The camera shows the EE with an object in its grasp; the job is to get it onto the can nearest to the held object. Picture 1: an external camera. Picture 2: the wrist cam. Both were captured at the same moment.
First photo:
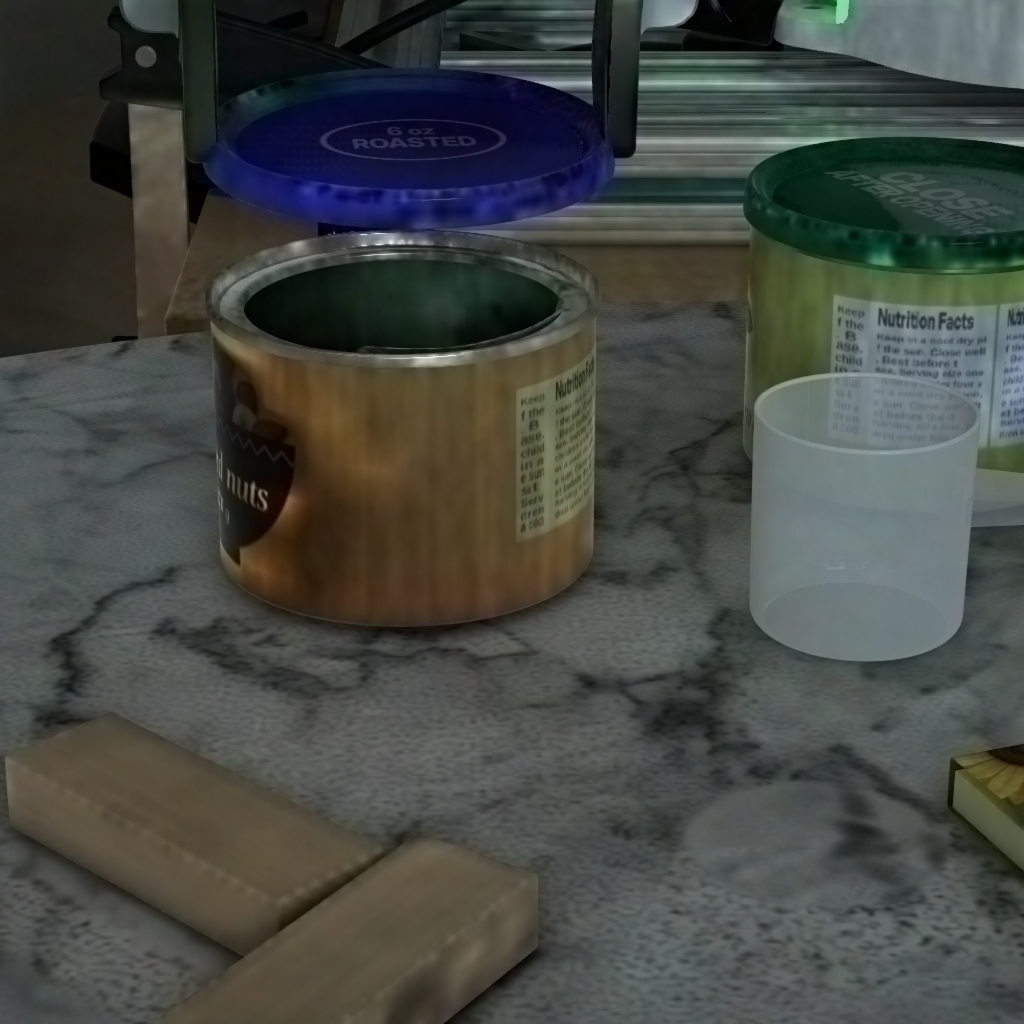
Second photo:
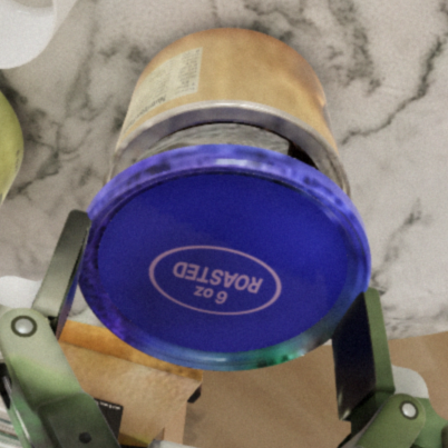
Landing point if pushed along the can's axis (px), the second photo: (225, 203)
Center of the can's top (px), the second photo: (225, 213)
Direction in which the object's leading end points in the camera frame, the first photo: [-0.02, 0.90, 0.43]
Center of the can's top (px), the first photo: (403, 288)
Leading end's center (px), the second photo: (222, 267)
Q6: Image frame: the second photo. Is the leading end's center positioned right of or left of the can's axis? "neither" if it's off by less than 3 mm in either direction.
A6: neither
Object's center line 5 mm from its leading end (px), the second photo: (221, 279)
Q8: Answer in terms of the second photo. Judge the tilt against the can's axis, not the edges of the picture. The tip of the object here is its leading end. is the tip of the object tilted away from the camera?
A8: yes
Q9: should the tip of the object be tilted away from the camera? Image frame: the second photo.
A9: no
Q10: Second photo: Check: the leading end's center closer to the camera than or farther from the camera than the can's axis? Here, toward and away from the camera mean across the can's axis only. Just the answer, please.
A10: Closer
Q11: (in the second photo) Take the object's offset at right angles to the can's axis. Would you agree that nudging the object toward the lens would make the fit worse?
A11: Yes
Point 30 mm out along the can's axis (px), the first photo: (401, 153)
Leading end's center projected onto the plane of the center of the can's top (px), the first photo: (411, 293)
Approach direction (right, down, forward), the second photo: [0.09, -0.55, 0.83]
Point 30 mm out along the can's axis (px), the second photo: (222, 278)
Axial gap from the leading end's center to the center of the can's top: 30 mm
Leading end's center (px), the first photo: (409, 160)
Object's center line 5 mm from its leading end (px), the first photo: (409, 137)
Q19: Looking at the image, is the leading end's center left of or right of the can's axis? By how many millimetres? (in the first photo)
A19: Right, 2 mm
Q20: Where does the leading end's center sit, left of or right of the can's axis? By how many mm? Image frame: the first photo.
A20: Right, 2 mm
